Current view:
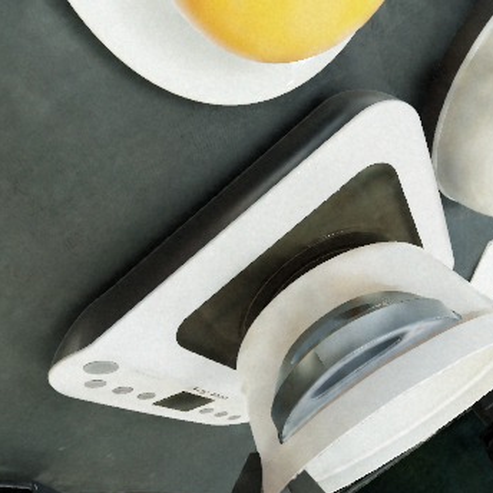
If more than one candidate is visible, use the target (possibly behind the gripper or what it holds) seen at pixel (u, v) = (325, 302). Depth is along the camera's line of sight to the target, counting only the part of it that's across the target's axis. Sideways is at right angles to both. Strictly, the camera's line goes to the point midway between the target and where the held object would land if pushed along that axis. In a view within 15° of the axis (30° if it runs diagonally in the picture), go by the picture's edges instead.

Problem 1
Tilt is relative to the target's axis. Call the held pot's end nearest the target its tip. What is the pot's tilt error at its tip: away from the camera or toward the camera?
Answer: The tip is off by 3° toward the camera.
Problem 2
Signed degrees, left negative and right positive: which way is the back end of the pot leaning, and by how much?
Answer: -2°
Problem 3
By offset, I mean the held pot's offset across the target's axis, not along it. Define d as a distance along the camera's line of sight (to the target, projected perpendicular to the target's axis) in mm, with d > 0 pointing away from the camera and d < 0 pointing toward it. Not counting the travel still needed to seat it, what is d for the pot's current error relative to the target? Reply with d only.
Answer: -6
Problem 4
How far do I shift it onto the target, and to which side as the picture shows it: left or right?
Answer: 2 mm to the right
